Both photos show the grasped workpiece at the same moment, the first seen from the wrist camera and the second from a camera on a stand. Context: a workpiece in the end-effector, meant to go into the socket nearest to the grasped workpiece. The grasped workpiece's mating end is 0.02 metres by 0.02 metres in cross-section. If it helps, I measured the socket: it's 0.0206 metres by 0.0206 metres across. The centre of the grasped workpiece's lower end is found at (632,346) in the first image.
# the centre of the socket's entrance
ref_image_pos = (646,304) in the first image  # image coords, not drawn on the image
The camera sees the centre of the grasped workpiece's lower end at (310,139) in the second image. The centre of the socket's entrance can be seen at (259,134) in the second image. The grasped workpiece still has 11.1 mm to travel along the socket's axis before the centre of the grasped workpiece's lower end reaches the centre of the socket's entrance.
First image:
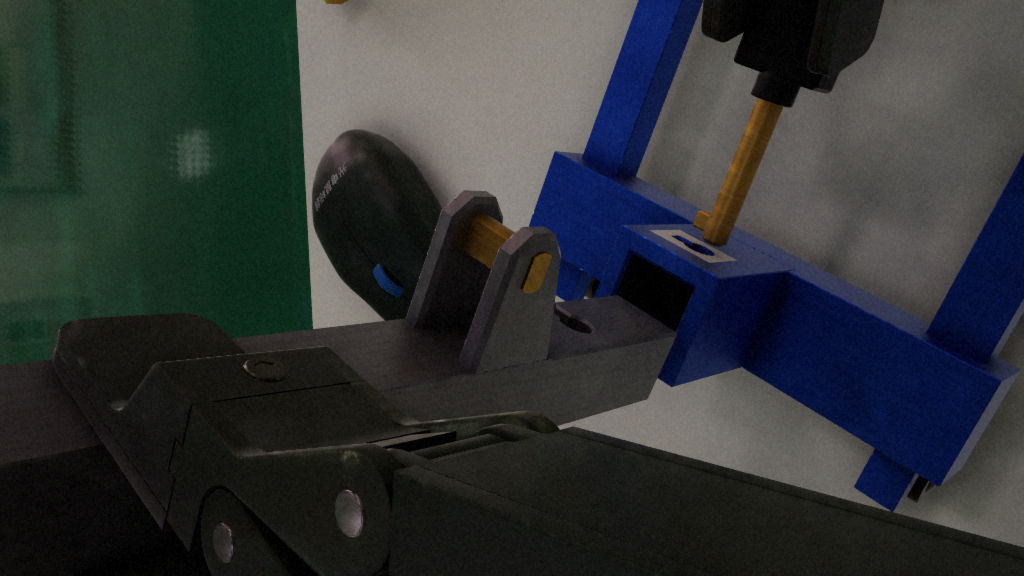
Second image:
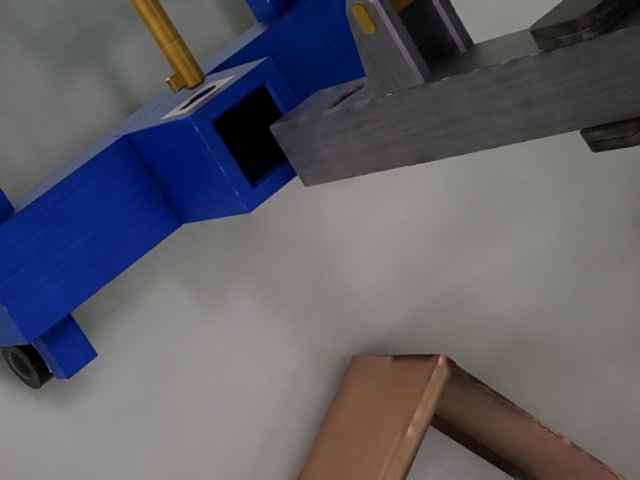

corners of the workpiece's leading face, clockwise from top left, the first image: (617,293), (679,332), (647,401), (589,360)
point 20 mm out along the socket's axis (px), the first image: (602,311)
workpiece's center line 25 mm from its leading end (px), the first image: (574,358)
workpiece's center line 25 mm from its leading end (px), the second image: (360,126)
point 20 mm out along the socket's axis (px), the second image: (296,125)
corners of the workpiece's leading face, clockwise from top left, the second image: (267,127), (317,90), (353,150), (304,188)
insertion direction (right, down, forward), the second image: [-0.52, 0.07, 0.85]
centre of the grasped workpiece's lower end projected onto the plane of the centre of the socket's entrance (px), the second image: (290,143)
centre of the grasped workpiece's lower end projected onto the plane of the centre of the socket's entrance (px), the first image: (655,342)

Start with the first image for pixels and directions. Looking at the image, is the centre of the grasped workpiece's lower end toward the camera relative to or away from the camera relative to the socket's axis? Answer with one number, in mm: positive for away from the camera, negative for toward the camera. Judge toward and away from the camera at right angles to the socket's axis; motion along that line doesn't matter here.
-0.8

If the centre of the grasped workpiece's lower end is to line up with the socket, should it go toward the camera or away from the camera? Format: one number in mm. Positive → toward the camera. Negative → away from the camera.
-0.8

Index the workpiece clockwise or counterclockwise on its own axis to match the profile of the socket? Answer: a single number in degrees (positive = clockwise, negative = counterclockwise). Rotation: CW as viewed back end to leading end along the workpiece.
-1.0

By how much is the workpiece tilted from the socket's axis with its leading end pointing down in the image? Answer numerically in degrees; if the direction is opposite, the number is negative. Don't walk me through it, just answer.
0.0

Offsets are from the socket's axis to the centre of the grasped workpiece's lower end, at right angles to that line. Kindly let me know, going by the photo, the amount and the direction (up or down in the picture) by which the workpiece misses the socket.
Down, 10.1 mm

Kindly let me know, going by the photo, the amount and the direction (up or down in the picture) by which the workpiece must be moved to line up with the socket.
Up, 10.1 mm

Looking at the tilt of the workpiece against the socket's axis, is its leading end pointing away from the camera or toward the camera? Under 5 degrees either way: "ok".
ok

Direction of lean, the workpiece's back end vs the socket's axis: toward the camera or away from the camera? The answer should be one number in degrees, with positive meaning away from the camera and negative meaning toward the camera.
-1.0
